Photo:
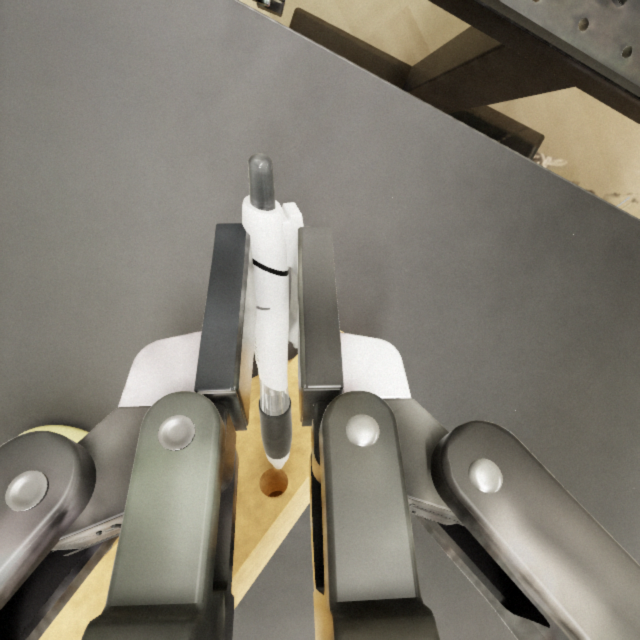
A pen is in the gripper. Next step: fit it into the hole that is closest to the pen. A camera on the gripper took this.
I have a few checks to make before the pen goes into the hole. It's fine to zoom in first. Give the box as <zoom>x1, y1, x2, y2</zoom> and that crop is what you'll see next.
<zoom>210, 420, 320, 530</zoom>
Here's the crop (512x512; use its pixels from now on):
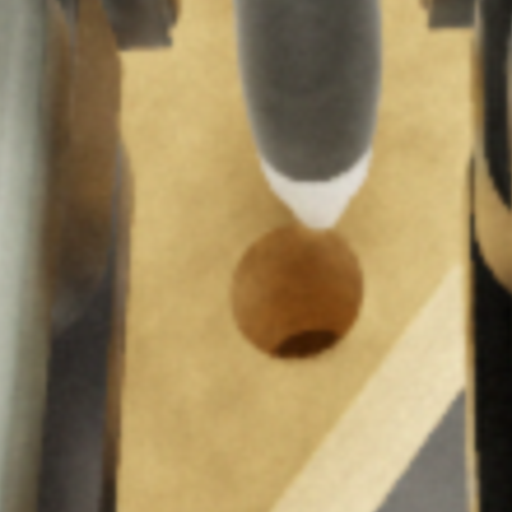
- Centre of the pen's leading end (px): (319, 209)
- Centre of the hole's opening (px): (297, 290)
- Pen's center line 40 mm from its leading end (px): (307, 6)
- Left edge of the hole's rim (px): (229, 304)
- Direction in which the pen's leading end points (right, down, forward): [-0.05, 0.67, 0.74]
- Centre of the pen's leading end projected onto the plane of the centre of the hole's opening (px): (320, 213)
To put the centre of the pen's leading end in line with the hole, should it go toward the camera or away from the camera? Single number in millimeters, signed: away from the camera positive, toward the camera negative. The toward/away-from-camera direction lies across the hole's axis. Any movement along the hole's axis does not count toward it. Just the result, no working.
-7
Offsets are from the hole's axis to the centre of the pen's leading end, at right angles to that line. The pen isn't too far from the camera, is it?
Yes, it is.
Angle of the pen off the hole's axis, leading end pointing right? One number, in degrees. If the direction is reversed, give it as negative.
-1
